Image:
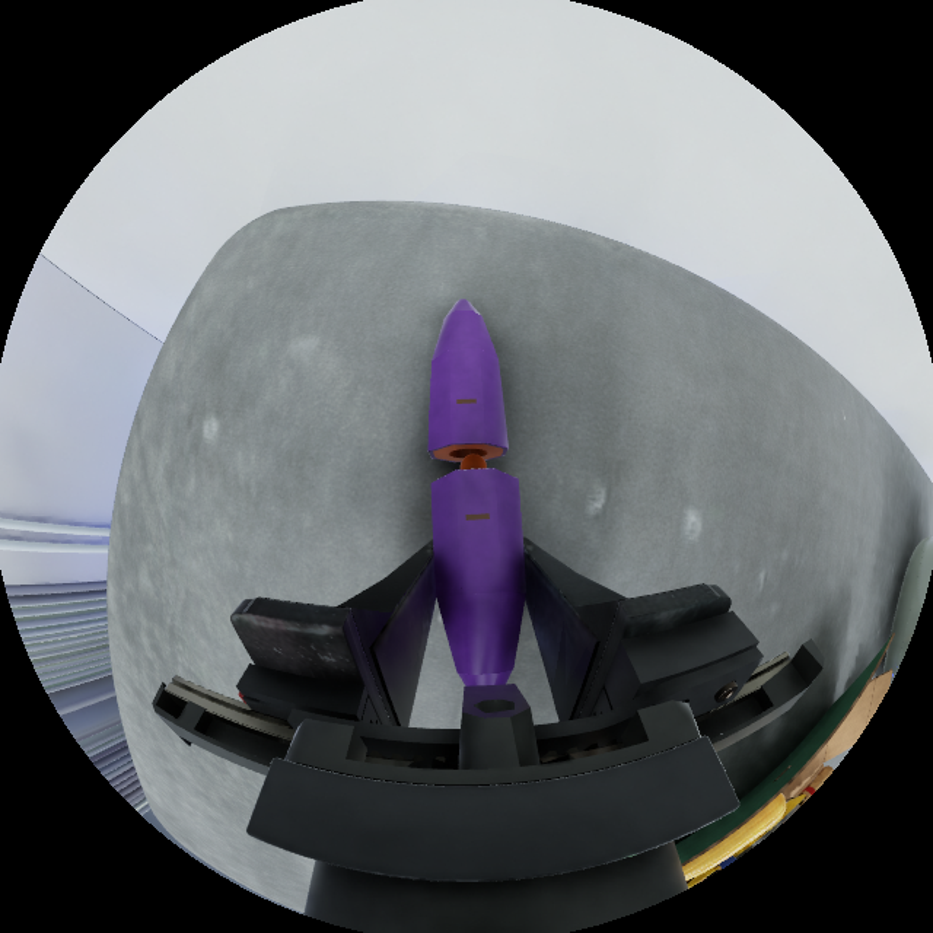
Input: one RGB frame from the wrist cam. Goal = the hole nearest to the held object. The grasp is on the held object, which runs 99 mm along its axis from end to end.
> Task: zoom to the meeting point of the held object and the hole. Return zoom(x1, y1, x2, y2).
zoom(390, 420, 540, 570)
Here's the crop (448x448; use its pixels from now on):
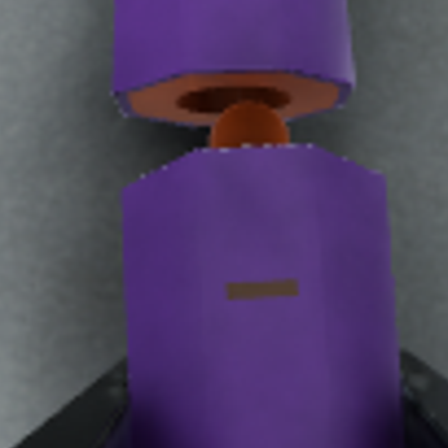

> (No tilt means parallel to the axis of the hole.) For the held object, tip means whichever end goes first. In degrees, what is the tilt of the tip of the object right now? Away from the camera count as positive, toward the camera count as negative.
+17°

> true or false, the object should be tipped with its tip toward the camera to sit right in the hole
true

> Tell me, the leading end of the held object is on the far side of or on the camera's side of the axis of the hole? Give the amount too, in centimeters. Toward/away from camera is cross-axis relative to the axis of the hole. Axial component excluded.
Hard to tell from this view: probably between 1.40 cm to the camera's side and 0.20 cm to the camera's side. A closer look or another angle would help.
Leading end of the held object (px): x=247, y=107
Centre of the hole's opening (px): x=234, y=100
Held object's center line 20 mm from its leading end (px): x=255, y=237
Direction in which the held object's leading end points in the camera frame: [-0.04, -0.88, 0.47]
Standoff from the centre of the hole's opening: 0.22 cm
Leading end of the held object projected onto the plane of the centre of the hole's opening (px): x=246, y=92
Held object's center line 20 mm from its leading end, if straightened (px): x=252, y=247
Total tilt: 17°
